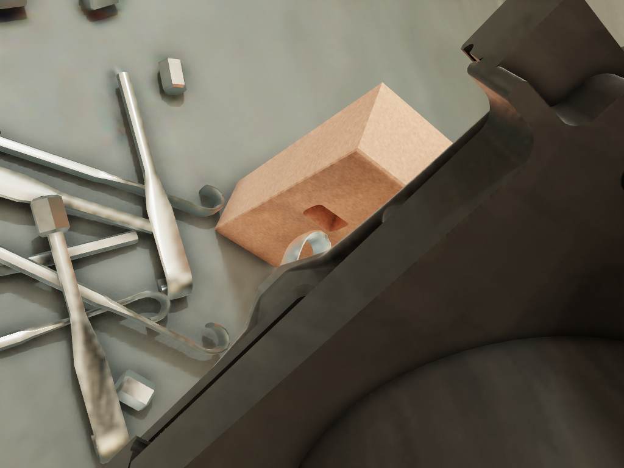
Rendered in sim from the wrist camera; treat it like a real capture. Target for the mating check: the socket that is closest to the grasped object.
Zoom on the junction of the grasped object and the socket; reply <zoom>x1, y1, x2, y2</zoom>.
<zoom>290, 160, 400, 270</zoom>
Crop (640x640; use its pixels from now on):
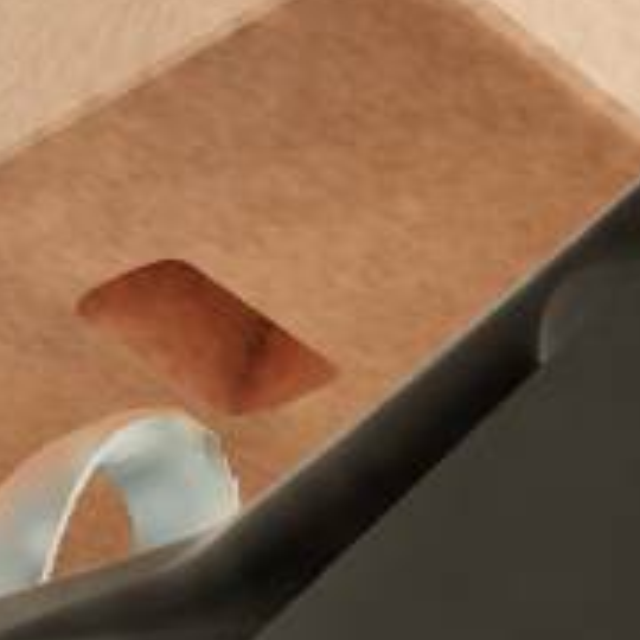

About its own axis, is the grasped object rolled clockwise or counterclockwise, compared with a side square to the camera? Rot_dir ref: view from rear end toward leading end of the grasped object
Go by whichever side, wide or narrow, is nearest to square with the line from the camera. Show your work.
Across its leading end, its midline runs from x=110, y=402 to x=203, y=470
Square to the camera, that would run from x=101, y=411 to x=213, y=461
So it's rolled about 24° clockwise
Answer: clockwise

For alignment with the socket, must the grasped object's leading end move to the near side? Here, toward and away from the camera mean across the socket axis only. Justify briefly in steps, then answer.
Leading end at x=157, y=436, socket at x=205, y=339
Gap along the axis ≈ 9.3 mm
Pushed straight in, it lands at x=206, y=310
Its miss has a component of 27.2 px to the near side
Scale that way ≈ 7.78 px/mm
Offset = 27.2 / 7.78 = 3.5 mm
Answer: no

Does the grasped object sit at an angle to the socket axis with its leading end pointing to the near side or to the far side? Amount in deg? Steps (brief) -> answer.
If it were straight, the grasped object would be seen about 63° from end-on
It's seen about 60° from end-on
Its rear end leans 63 - 60 = 3° to the near side, so its leading end points to the far side
Answer: 3° to the far side

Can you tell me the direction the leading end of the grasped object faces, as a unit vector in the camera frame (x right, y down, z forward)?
[0.36, -0.79, 0.50]

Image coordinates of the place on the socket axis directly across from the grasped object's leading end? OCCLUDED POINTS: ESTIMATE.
x=157, y=464
